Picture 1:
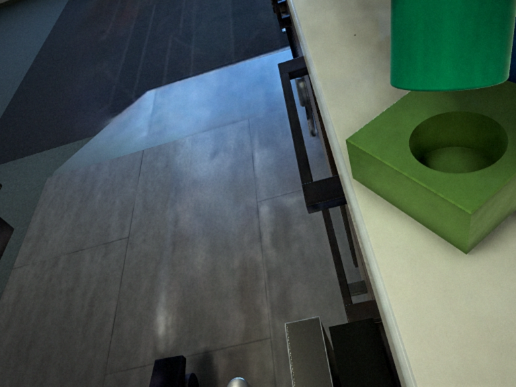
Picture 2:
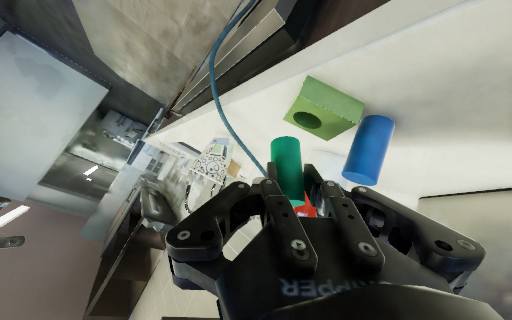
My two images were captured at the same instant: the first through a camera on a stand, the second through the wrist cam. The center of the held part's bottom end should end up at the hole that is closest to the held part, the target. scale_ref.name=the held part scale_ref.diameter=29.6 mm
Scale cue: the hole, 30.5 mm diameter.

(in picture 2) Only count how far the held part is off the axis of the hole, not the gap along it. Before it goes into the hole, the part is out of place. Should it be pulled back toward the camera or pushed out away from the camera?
Pulled back
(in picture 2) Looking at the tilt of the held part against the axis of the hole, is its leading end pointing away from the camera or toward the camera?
away
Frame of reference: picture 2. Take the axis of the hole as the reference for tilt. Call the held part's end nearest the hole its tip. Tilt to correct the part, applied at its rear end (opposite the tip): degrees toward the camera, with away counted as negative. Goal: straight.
-12°
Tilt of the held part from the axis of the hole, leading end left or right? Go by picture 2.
left
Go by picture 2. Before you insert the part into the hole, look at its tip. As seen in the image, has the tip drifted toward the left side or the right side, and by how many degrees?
The left side, 24 degrees
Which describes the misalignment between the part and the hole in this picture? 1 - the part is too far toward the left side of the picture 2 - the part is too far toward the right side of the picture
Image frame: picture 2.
1
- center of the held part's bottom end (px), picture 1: (446, 81)
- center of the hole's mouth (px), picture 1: (456, 140)
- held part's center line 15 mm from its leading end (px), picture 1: (449, 23)
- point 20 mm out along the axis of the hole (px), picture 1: (459, 92)
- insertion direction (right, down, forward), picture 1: [0.29, 0.64, 0.71]
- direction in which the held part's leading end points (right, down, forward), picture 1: [0.11, 0.92, 0.38]
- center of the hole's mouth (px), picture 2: (307, 120)
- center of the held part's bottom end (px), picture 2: (284, 143)
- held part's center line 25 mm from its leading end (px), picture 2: (286, 166)
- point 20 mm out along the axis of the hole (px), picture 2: (299, 137)
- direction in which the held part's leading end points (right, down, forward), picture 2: [0.02, -0.90, 0.43]
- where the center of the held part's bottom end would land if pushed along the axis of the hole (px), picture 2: (296, 117)
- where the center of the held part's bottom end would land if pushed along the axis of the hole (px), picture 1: (443, 162)
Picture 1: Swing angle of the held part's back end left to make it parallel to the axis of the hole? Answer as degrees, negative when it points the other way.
+1
